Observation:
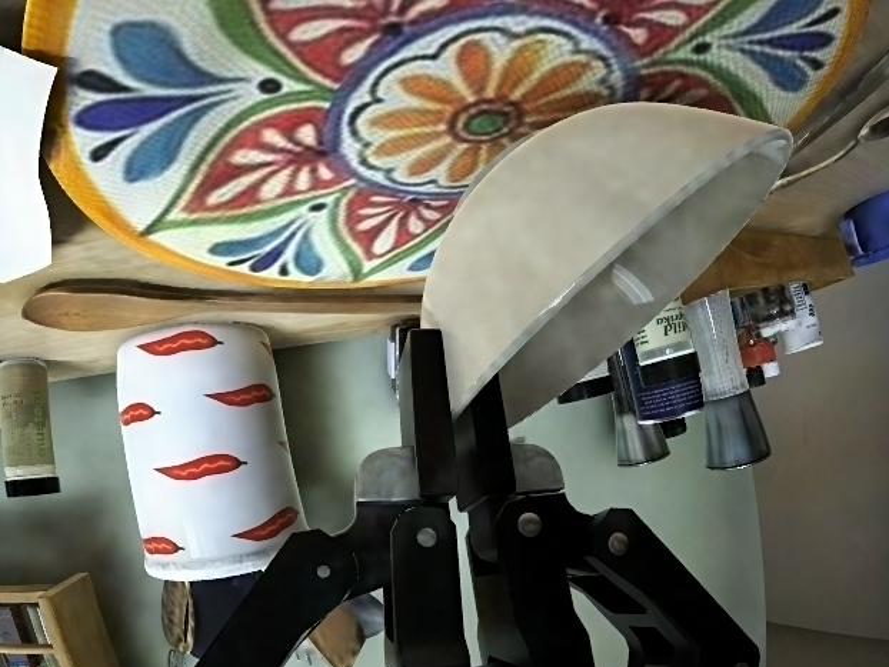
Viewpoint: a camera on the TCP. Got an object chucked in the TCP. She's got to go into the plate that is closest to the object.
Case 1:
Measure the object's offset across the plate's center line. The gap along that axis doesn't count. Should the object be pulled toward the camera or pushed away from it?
pulled

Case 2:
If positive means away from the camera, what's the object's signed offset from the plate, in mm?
+12.4 mm

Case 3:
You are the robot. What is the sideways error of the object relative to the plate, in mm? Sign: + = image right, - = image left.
+6.3 mm

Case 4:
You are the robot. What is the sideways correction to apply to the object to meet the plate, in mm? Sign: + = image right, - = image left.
-6.3 mm

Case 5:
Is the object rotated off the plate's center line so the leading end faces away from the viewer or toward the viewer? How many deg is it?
5 degrees away

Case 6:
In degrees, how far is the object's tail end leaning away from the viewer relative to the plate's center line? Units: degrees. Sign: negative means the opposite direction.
-5

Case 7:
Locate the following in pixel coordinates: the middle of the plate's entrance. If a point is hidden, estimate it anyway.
(487, 150)

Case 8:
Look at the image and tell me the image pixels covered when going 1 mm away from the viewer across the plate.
1.6

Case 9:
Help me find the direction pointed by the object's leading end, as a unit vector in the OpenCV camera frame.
[-0.57, -0.77, 0.30]

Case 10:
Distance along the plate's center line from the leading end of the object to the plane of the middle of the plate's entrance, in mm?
13.6 mm

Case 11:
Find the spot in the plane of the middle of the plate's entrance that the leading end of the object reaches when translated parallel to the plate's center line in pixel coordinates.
(511, 163)

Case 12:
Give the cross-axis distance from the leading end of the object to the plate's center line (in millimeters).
13.9
